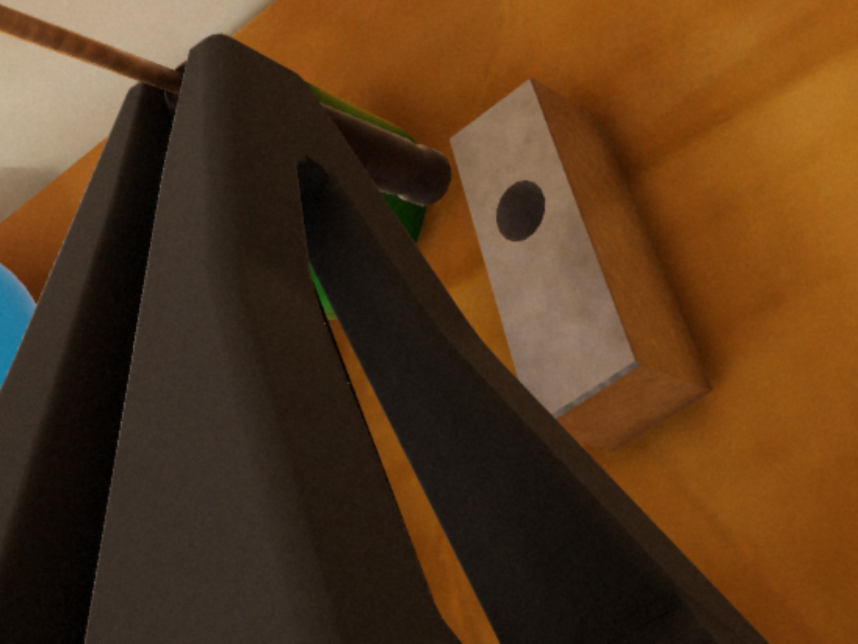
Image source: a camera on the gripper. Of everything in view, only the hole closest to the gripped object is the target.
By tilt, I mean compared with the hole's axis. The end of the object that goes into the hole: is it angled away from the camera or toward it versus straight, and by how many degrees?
Away from the camera, 12°

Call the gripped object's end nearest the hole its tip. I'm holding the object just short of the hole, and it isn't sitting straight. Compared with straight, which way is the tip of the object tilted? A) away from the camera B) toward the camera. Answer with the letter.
A

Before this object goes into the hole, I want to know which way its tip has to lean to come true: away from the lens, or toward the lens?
Toward the lens

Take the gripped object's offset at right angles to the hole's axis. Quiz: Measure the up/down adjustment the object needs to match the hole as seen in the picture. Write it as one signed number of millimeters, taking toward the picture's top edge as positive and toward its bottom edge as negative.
+1 mm

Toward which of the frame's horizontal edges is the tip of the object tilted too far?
Toward the top edge
